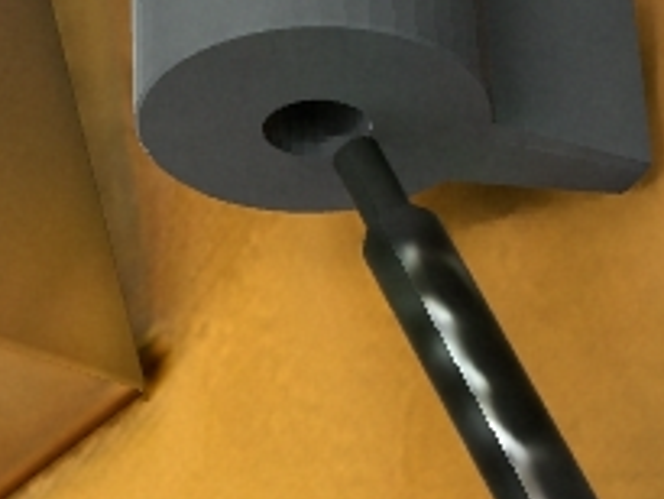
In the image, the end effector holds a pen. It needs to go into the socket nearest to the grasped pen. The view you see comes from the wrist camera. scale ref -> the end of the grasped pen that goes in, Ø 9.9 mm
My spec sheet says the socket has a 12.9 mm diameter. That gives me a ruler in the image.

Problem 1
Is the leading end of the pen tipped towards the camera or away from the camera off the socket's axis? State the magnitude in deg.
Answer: 8 degrees away

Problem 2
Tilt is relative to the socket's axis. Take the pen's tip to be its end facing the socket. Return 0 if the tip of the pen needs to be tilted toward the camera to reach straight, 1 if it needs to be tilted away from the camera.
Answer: 0

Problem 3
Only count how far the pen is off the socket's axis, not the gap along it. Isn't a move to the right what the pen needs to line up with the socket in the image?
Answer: No

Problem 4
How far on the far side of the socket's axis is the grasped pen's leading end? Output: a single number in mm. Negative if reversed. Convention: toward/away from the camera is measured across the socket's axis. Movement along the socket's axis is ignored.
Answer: -0.3

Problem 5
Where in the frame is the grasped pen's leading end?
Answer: (355, 154)

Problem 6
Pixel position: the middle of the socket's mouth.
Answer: (316, 129)

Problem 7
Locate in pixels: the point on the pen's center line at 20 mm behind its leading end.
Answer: (426, 285)

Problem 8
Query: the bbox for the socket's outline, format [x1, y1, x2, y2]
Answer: [261, 99, 371, 156]

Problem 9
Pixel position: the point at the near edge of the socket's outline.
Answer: (314, 99)

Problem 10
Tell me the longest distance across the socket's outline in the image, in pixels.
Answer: 110

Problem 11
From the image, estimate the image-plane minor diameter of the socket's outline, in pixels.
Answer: 57

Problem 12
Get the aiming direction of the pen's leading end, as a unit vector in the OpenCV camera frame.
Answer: [-0.44, -0.83, 0.34]

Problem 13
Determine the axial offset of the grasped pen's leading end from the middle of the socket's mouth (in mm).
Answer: 3.7

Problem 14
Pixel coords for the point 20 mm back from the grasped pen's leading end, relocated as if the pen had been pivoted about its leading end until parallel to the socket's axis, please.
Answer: (364, 309)

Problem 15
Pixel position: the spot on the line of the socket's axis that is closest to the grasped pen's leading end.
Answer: (318, 156)
